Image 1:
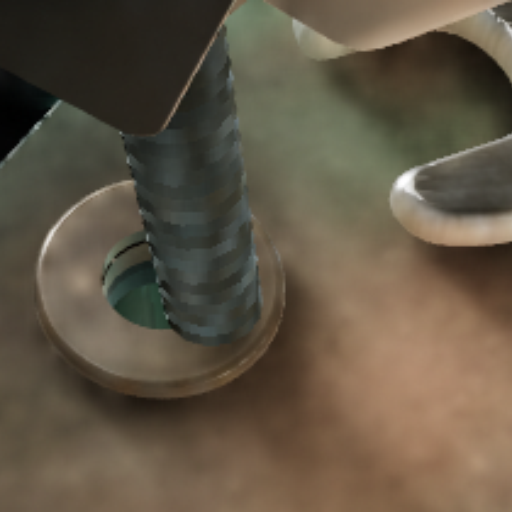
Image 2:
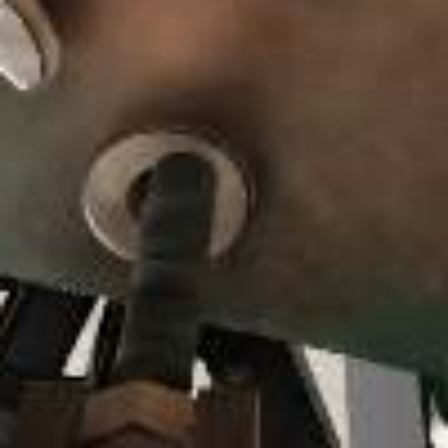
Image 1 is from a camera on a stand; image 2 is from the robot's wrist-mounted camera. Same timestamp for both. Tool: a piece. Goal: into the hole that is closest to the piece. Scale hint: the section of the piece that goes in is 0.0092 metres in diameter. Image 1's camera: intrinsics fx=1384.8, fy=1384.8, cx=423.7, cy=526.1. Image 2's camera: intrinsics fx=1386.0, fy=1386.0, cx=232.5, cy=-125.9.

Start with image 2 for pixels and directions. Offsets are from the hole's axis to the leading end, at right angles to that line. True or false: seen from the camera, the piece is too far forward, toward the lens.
True

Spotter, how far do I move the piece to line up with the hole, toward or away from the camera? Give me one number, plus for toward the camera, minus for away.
-6.6 mm

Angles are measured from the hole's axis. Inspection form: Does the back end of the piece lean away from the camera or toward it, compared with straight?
The back end leans 10° away from the camera.

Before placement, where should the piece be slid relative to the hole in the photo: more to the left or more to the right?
It should be slid more to the left.

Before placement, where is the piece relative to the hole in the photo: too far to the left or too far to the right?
It's too far to the right.

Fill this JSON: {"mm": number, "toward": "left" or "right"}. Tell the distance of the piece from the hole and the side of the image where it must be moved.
{"mm": 2.1, "toward": "left"}
